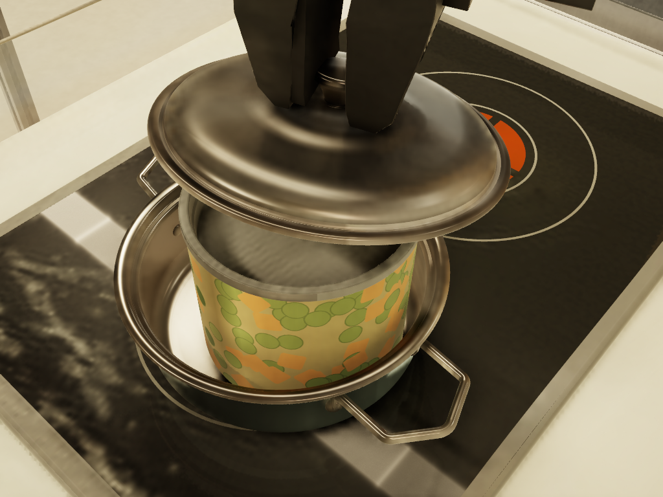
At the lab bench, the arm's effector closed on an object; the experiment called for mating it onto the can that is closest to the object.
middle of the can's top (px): (302, 198)
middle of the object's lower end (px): (332, 133)
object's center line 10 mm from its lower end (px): (337, 98)
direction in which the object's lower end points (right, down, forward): [-0.13, 0.77, 0.62]
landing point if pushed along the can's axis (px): (330, 192)
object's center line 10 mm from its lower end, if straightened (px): (332, 101)
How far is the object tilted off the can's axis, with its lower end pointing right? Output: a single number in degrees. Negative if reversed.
-7
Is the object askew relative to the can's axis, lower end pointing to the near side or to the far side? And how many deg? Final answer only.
9 deg to the near side
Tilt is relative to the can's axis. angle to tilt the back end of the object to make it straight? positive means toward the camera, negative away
+9°
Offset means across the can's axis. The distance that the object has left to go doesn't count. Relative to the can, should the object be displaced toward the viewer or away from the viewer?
Toward the viewer
